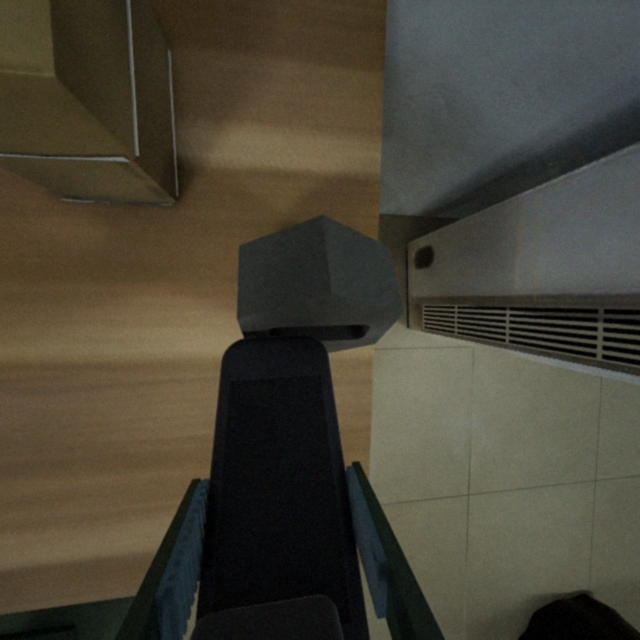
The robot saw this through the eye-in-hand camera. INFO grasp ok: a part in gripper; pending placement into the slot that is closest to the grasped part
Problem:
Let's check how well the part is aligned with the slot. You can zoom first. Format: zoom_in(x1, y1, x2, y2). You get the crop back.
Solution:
zoom_in(90, 260, 450, 620)
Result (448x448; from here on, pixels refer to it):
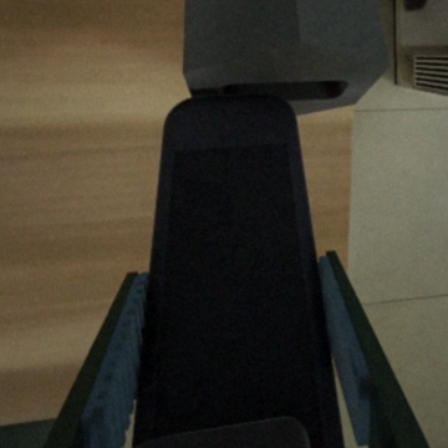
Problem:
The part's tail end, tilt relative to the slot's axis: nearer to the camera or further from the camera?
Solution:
nearer
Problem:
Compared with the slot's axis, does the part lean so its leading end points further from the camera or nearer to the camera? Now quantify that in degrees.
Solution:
further, 13 degrees
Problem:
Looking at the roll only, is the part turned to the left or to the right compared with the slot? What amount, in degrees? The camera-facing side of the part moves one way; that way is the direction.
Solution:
left, 1 degree
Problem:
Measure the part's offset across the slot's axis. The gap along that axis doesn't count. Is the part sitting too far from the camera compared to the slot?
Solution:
No
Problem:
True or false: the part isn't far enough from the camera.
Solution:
True
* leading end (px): [231, 102]
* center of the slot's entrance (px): [284, 92]
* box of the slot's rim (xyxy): [218, 79, 352, 103]
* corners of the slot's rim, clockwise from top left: [218, 84], [352, 79], [338, 98], [221, 103]
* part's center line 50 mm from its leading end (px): [234, 202]
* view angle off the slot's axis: 70 degrees
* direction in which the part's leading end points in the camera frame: [-0.11, -0.81, 0.58]
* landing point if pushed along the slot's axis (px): [231, 92]
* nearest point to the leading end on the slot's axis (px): [284, 101]
